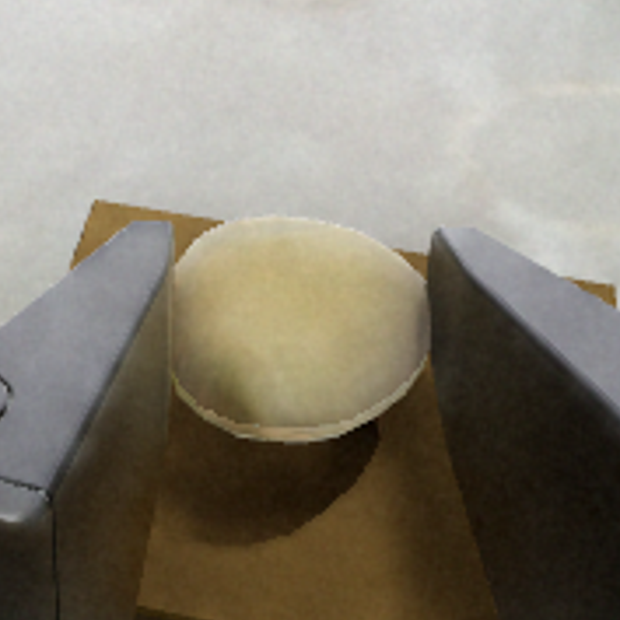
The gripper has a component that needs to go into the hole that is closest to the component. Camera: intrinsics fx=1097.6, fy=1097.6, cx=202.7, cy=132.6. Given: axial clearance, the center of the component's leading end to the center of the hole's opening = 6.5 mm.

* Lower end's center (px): [291, 349]
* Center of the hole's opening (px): [237, 406]
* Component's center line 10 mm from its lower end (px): [297, 279]
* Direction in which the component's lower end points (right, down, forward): [-0.01, 0.80, 0.60]
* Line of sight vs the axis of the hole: 31°
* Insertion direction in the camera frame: [-0.01, 0.71, 0.70]
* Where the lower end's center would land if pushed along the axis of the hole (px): [287, 383]

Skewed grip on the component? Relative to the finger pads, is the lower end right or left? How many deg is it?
0°

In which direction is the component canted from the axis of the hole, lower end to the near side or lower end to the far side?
Near side

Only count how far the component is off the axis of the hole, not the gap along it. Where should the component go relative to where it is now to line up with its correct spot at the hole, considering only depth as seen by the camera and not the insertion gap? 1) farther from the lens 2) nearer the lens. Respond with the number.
2
